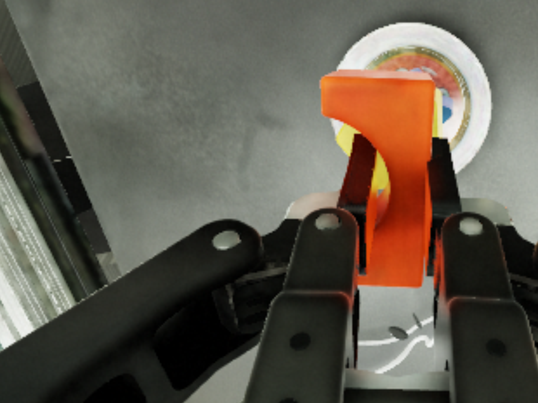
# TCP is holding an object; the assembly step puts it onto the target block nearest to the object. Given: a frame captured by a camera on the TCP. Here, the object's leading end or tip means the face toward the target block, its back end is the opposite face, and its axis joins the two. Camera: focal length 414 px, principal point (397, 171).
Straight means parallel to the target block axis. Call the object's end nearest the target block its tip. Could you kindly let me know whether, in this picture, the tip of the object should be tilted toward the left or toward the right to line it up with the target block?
The tip should be tilted toward the right.

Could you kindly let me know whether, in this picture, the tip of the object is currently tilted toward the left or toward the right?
The tip is tilted toward the left.

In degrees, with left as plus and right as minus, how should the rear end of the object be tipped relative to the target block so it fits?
+7°

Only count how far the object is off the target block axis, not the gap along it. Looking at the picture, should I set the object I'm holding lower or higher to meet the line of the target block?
higher
